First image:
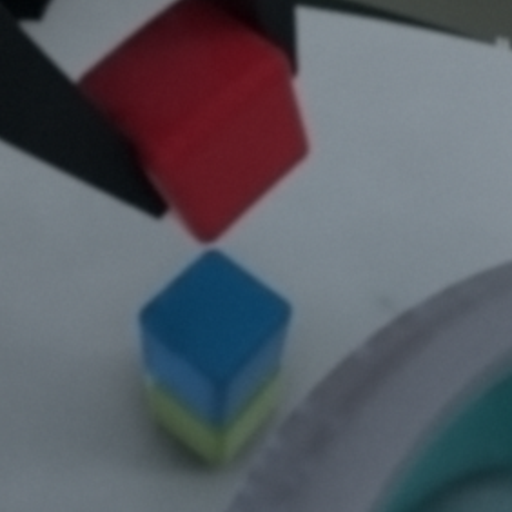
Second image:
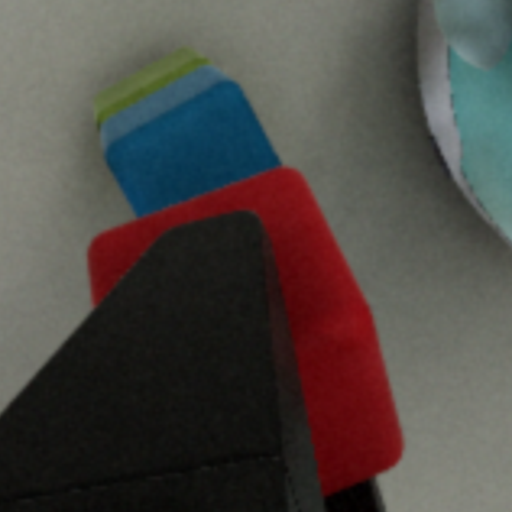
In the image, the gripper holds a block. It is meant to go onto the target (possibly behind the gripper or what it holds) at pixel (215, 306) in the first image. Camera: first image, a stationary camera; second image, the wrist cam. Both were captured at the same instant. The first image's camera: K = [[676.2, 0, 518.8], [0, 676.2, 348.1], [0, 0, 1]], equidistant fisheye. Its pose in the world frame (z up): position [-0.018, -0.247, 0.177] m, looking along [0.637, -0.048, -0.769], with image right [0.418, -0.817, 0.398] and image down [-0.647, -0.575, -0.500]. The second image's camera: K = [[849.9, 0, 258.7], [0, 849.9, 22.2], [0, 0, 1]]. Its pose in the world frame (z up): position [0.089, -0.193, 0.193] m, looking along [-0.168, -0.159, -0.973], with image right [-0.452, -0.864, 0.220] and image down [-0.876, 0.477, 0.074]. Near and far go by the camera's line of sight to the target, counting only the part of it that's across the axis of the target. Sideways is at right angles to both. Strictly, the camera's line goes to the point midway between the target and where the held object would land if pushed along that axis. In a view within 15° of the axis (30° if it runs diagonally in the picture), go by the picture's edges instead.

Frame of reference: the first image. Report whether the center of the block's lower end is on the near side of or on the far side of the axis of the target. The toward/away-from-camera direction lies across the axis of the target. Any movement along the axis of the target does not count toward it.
far side

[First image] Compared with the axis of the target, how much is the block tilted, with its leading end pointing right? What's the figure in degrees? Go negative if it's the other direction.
19.3

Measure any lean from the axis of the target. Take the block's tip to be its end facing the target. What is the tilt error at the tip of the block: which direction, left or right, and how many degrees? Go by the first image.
Right, 19.3°

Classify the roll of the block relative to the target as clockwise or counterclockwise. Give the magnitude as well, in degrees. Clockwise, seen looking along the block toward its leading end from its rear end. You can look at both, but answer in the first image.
clockwise, 8.2°

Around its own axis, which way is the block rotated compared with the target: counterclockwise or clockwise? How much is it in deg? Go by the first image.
clockwise, 8.2°

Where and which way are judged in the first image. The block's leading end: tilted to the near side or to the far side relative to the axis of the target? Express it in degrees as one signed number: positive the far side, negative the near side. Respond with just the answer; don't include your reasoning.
12.0

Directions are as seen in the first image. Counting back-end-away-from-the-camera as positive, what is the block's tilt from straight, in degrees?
-12.0 degrees
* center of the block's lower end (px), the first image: (217, 162)
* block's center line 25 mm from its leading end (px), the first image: (172, 69)
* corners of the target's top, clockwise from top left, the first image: (135, 311), (213, 241), (295, 303), (221, 380)
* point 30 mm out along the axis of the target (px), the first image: (223, 213)
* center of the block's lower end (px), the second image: (215, 263)
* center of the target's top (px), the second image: (206, 181)
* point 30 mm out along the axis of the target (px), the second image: (241, 238)
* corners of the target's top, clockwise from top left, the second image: (104, 154), (235, 80), (302, 206), (176, 281)
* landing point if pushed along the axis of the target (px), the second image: (176, 183)
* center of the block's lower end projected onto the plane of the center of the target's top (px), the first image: (207, 289)

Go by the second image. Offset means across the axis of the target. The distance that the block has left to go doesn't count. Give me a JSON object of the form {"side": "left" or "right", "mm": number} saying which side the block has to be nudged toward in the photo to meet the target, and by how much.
{"side": "right", "mm": 4.4}

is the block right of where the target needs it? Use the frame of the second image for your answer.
no
